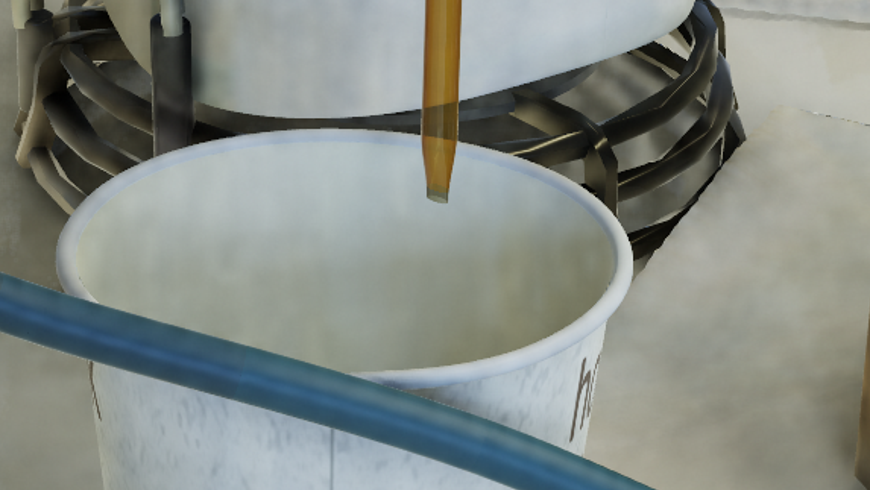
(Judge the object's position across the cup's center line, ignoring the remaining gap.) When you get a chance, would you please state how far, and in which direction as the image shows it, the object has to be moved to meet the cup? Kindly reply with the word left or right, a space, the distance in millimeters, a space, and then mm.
left 14.1 mm

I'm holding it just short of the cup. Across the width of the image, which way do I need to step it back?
To the left.

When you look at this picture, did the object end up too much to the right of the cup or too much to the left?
right

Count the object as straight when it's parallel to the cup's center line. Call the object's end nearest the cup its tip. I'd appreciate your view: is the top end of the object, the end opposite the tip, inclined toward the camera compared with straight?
Yes
